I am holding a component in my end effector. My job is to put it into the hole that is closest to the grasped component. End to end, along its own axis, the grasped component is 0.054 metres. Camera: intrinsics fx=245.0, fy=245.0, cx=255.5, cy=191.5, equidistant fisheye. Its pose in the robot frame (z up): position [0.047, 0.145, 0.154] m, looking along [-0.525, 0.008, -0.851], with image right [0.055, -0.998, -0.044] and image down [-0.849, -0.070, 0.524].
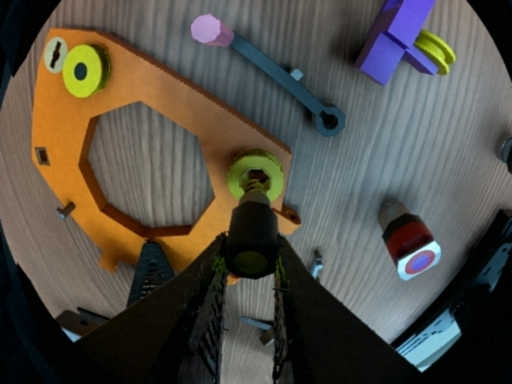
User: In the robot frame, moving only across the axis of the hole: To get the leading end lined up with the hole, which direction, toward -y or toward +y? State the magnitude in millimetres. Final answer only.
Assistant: 0.6 mm +y

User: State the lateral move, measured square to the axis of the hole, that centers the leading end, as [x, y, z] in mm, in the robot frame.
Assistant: [-3.1, 0.6, 0.0]

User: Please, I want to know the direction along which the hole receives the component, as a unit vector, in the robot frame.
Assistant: [0.00, 0.00, -1.00]

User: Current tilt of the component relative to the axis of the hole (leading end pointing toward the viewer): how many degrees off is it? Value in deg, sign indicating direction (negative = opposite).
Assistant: 1

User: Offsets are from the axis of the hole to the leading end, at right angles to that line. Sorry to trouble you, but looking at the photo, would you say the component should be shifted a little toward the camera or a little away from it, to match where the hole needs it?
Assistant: away

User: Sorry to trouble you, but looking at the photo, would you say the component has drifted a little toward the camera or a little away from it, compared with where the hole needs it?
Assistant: toward

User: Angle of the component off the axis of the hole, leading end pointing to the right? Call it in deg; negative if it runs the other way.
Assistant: -1
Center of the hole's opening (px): [255, 182]
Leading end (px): [255, 187]
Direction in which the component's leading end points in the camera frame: [0.03, -0.54, 0.84]
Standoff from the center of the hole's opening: 11.6 mm
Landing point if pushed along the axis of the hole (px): [256, 177]
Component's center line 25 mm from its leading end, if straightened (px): [253, 215]
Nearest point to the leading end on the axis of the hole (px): [254, 192]
